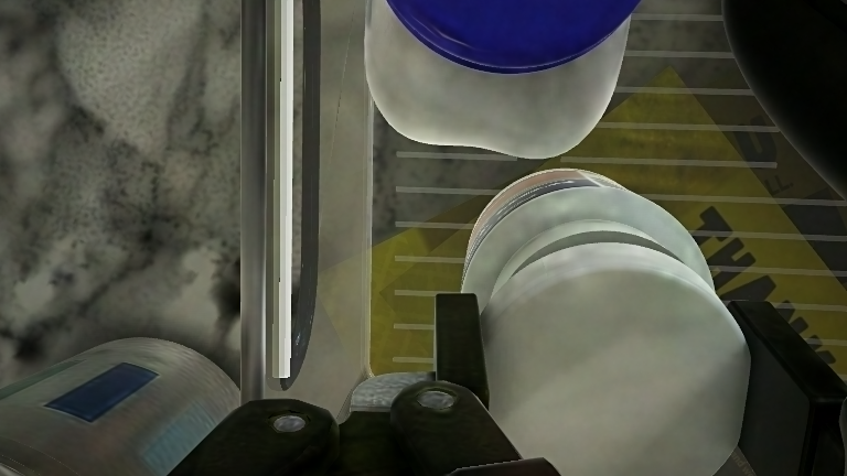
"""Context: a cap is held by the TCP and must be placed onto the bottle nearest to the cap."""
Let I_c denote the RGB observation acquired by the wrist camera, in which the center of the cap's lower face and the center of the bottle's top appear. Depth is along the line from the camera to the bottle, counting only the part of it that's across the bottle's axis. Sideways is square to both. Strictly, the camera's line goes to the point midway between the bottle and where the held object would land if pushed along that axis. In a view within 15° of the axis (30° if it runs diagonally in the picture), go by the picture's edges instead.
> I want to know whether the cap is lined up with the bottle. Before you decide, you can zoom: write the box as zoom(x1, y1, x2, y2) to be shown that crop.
zoom(380, 26, 830, 476)
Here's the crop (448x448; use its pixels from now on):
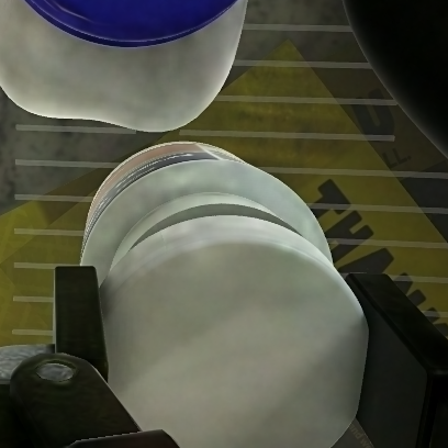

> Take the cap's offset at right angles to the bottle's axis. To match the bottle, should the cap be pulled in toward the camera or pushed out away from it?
Pulled in

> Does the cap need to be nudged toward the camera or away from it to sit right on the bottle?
Toward it

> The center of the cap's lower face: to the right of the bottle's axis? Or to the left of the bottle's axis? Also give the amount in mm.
Left, 2.0 mm

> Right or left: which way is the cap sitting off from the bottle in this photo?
left

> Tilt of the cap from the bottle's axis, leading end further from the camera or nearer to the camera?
Nearer

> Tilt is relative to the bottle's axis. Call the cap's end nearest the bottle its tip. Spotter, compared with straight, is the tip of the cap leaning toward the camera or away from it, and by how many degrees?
Toward the camera, 10.9°
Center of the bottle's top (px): (220, 315)
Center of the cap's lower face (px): (218, 341)
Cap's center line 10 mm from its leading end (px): (228, 369)
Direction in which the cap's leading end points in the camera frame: [0.01, -0.33, 0.95]
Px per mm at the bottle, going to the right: 5.6
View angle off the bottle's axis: 16.1°
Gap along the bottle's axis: 6.7 mm
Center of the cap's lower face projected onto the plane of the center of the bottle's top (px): (214, 330)
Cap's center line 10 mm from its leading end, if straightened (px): (225, 358)
